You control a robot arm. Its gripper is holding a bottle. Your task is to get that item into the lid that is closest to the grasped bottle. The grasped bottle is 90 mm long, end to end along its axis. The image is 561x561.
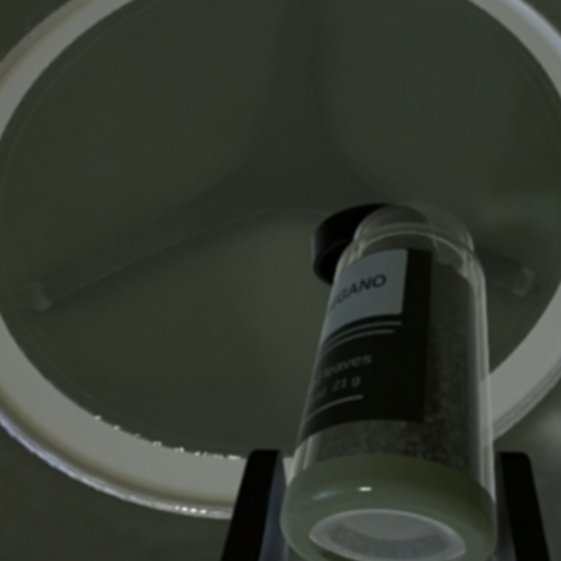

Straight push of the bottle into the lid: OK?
Not yet. Swing the bottle's back end 9.8° right and 20.7° away from the camera, pivoting on its leading end. Shift the bottle 12.8 mm left and 24.1 mm away from the camera. Then push it straight in.
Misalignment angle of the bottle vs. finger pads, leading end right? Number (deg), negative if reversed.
3.6
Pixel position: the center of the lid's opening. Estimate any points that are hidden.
(376,264)
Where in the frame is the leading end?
(413,250)
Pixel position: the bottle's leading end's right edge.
(472,248)
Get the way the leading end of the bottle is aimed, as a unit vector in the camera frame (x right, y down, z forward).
[0.06, -0.66, 0.75]
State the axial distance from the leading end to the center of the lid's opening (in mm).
9.2
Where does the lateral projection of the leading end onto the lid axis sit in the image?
(379,287)
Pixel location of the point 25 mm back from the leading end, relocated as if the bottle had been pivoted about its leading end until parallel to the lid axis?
(424,324)
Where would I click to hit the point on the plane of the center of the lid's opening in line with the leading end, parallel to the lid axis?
(409,225)
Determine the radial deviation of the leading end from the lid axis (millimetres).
27.2
